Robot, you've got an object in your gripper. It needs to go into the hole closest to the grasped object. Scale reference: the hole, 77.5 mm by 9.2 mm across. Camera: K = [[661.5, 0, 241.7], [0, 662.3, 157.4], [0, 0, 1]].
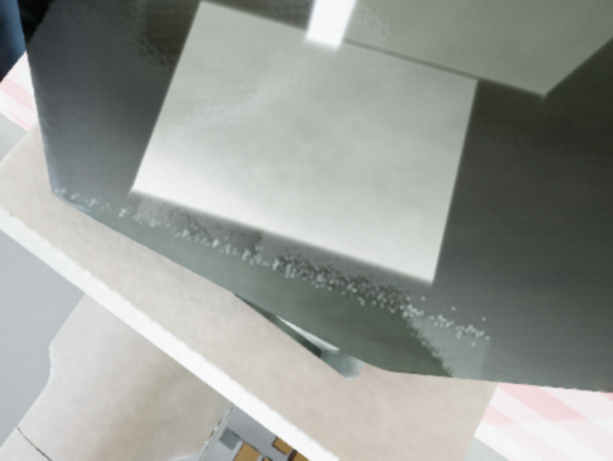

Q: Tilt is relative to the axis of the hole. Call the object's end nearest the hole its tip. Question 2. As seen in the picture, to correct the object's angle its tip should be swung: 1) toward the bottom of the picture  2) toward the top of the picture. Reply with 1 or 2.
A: 1
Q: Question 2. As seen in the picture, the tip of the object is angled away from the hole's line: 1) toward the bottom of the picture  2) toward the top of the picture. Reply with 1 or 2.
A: 2
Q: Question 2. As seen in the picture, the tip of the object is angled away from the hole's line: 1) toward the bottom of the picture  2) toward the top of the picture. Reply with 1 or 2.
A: 2
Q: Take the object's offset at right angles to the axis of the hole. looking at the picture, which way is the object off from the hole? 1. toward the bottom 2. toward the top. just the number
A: 1
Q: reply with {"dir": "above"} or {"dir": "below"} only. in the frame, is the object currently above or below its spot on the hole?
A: {"dir": "below"}
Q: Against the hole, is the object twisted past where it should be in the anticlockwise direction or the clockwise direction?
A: anticlockwise
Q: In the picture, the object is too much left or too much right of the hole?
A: Too much left
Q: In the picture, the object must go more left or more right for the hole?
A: More right
